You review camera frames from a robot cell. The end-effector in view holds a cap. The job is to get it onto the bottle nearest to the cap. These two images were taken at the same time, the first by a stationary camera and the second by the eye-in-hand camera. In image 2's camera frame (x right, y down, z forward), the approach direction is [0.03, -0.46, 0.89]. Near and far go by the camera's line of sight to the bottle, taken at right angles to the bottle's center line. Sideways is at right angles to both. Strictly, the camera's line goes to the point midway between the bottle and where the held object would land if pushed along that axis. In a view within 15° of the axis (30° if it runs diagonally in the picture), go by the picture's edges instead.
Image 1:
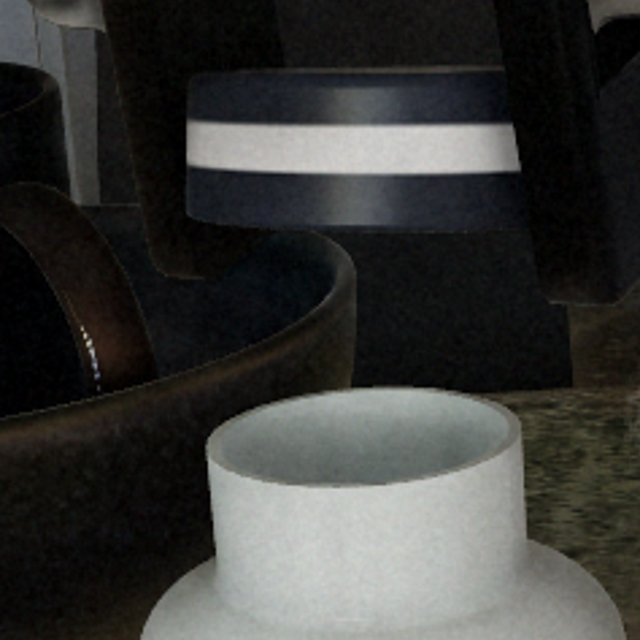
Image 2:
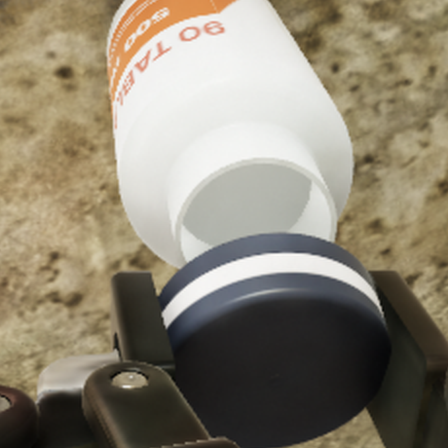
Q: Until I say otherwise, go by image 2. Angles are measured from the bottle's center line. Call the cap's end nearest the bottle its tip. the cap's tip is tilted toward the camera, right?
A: yes

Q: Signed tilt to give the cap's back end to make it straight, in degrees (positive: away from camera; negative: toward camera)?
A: -9.3°

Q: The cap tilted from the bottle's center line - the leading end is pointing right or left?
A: Right

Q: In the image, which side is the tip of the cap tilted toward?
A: Right

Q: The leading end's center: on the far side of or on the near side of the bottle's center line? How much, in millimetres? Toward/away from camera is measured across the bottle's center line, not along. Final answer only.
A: Far side, 3.5 mm

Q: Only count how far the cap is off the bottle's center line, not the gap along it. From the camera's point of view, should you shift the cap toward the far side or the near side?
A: The near side
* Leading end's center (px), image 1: (385, 215)
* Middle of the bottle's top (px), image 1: (361, 434)
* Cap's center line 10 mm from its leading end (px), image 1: (388, 114)
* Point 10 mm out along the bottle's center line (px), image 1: (354, 340)
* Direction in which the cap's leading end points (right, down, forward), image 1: [0.01, 0.98, 0.18]
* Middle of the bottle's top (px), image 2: (256, 232)
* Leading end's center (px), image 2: (263, 318)
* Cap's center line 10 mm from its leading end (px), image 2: (272, 360)
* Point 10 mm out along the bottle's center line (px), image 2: (265, 260)
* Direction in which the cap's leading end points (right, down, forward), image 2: [0.03, -0.60, 0.80]
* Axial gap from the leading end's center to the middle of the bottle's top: 21.9 mm
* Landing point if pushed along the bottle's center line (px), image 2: (245, 252)
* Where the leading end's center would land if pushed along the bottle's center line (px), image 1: (398, 423)
